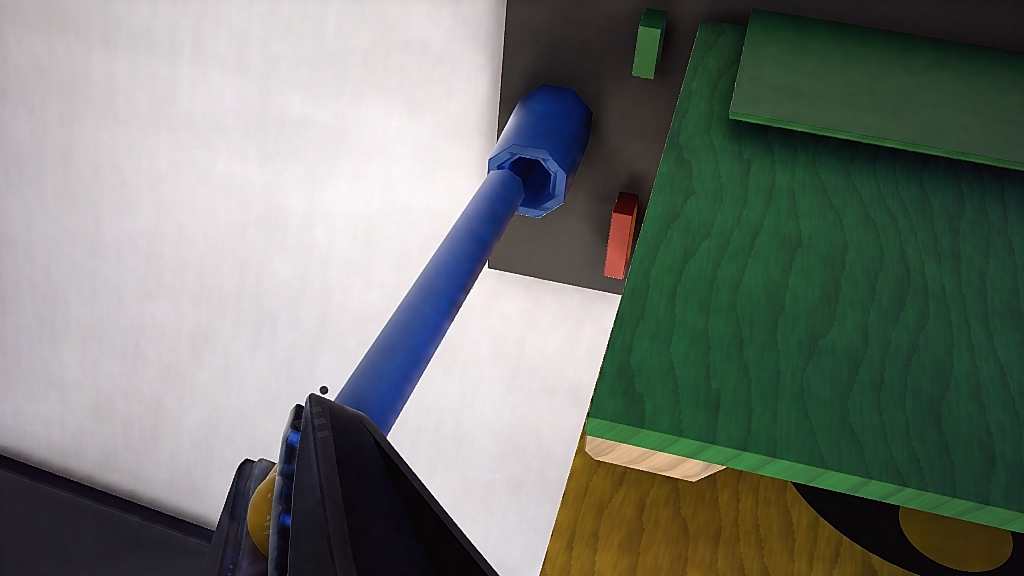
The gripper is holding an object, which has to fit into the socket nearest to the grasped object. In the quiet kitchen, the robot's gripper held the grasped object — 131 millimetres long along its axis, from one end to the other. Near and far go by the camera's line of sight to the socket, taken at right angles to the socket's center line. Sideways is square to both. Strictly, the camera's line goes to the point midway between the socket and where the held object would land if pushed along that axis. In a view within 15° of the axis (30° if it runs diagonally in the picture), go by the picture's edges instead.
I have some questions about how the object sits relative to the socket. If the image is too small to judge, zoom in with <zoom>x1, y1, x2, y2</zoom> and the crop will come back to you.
<zoom>400, 80, 580, 260</zoom>
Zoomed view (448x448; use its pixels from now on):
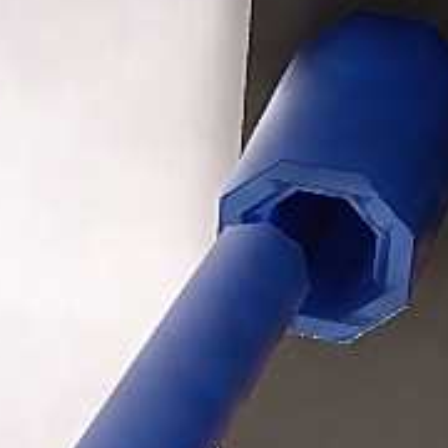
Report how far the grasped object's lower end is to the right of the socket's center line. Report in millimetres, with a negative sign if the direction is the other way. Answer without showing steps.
-3.7
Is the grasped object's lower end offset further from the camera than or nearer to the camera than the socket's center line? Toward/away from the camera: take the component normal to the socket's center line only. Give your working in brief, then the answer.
Leading end at (263, 262), socket at (314, 253)
Gap along the axis ≈ 7.8 mm
Pushed straight in, it lands at (285, 217)
Its miss has a component of 19.5 px nearer to the camera
Scale that way ≈ 9.44 px/mm
Offset = 19.5 / 9.44 = 2.1 mm
Final answer: Nearer
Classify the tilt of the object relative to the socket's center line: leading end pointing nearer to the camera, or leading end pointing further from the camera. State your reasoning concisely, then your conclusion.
If it were straight, the object would be seen about 34° from end-on
It's seen about 23° from end-on
Its tail end leans 34 - 23 = 11° nearer to the camera, so its leading end points further from the camera
Final answer: Further
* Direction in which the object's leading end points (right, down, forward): [0.20, -0.41, 0.89]
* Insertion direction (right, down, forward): [0.24, -0.57, 0.79]
